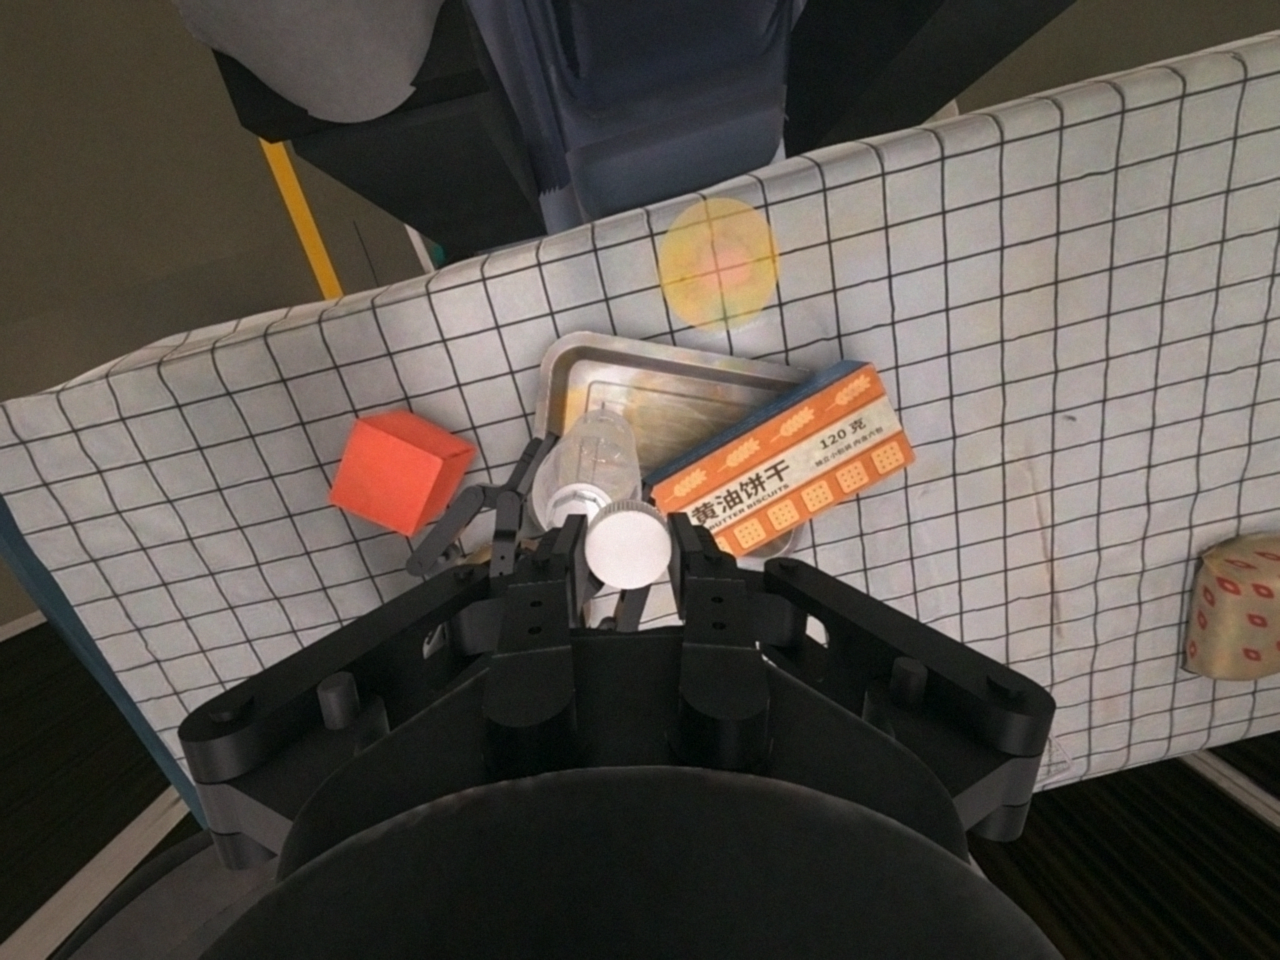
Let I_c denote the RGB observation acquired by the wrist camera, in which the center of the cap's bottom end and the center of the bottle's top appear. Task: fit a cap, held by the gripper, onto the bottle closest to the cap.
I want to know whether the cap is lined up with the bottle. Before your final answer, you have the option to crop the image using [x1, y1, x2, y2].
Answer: [440, 350, 740, 650]
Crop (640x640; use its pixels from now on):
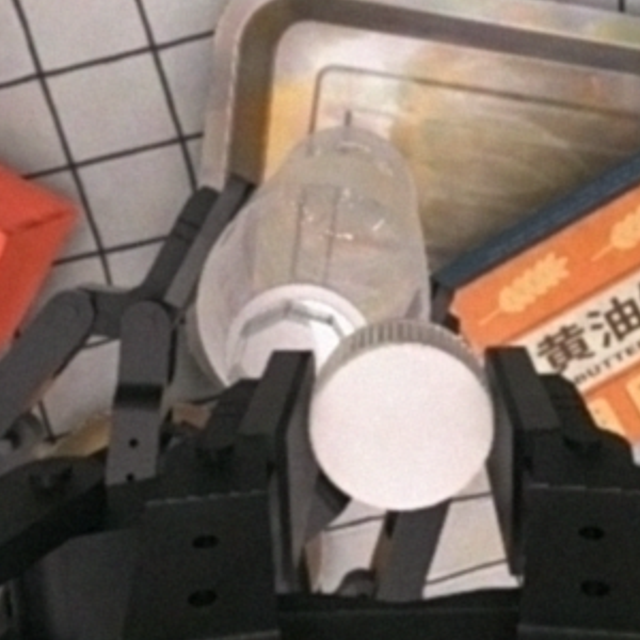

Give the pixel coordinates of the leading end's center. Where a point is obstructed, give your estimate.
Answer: (401, 399)

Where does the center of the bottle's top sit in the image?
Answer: (290, 374)

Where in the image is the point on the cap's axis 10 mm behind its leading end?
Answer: (402, 423)

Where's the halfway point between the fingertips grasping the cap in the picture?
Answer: (401, 416)

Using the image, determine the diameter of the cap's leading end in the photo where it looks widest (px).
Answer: 174 px

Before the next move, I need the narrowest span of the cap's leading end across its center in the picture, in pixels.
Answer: 161 px

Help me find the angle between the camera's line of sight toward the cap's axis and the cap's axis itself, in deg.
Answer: 22.5 degrees

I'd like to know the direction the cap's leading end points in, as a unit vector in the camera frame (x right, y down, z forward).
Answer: [-0.03, -0.26, 0.96]

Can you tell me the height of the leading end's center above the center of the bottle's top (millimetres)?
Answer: 21 mm

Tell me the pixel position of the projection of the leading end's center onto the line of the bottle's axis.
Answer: (277, 420)

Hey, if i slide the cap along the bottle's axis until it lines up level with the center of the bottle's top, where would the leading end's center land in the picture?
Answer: (400, 356)

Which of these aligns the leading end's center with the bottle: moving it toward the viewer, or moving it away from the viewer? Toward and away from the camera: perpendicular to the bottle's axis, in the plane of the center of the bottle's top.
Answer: away

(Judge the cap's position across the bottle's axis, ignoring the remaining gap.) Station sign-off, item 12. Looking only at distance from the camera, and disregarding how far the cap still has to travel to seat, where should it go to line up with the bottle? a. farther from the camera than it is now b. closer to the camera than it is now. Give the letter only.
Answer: a

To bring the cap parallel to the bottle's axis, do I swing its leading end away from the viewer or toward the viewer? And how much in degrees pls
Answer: away, 0.1 degrees
